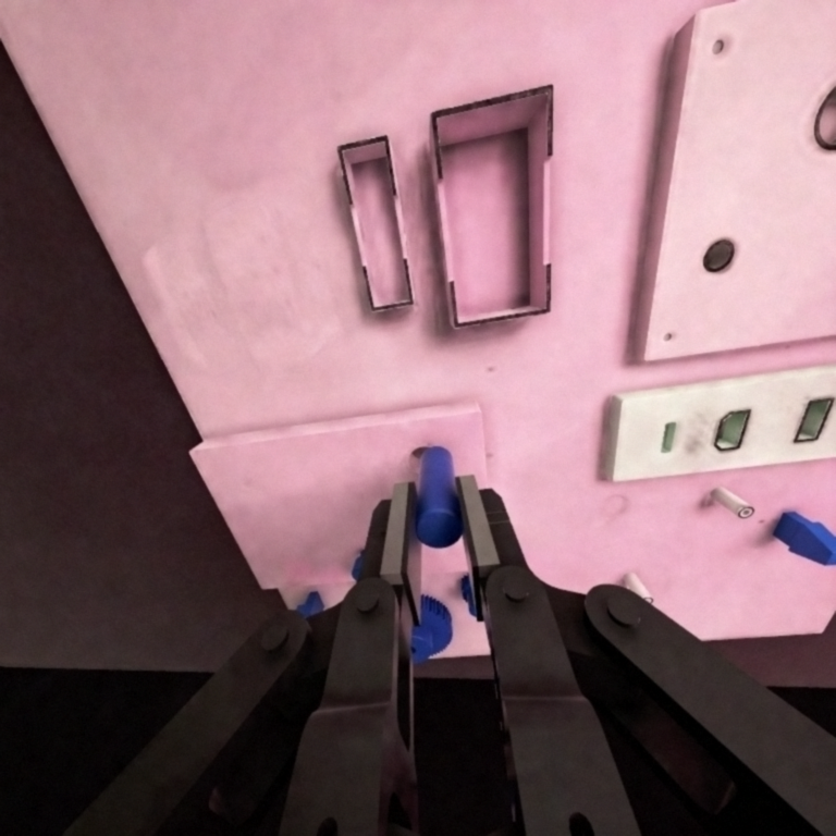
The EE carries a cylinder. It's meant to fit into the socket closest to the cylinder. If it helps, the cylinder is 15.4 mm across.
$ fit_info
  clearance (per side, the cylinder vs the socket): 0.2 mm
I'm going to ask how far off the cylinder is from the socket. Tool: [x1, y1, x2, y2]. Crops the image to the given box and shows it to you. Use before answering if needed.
[320, 380, 520, 580]
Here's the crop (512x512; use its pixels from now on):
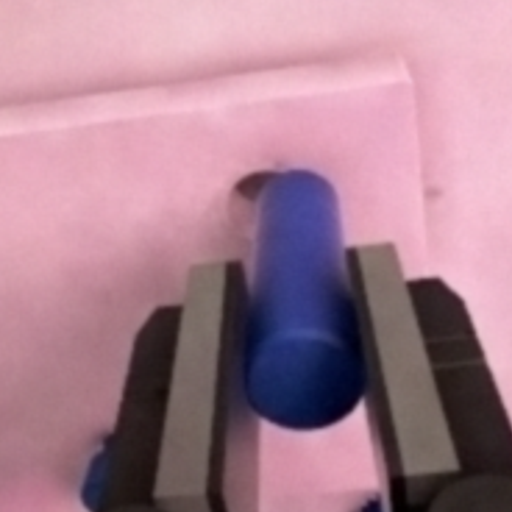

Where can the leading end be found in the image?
[298, 205]

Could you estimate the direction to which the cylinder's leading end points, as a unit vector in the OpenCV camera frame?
[0.05, -0.32, 0.95]

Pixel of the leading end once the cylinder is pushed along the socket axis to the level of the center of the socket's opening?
[296, 185]

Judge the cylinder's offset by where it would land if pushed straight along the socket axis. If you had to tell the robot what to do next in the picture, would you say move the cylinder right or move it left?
I'd say move it left.

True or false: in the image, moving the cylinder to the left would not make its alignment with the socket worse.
True

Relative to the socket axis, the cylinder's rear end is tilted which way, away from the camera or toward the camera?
Toward

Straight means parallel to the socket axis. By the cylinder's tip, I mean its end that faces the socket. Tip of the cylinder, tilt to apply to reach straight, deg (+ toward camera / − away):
5°

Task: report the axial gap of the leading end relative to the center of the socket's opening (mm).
7

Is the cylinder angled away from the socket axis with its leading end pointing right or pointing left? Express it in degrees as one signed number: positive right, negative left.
+1

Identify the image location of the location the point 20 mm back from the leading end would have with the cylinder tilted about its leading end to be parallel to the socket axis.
[301, 271]

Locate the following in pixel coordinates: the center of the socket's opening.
[267, 207]

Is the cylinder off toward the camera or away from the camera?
toward the camera
